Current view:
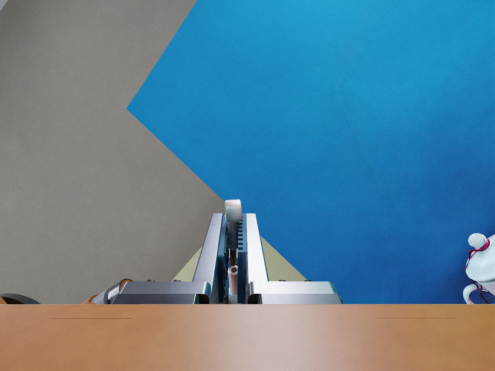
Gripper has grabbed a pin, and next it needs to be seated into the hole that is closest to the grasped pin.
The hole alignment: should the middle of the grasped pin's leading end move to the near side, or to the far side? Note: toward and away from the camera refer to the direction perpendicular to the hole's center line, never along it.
near side
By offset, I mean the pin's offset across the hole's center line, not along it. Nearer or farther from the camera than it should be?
farther
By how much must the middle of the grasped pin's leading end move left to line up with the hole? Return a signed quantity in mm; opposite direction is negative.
0
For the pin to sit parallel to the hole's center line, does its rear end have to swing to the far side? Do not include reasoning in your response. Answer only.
no
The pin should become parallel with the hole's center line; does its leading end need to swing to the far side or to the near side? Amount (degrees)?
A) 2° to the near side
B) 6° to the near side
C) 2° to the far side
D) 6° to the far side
C
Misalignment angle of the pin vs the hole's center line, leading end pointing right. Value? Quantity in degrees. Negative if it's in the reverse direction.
0
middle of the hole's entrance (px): x=233, y=270
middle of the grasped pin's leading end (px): x=233, y=263
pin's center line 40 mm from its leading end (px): x=233, y=207
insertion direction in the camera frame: [-0.03, 0.78, 0.63]
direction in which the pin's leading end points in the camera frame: [-0.02, 0.80, 0.60]
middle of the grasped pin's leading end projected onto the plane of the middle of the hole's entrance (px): x=233, y=267
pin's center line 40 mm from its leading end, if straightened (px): x=233, y=209
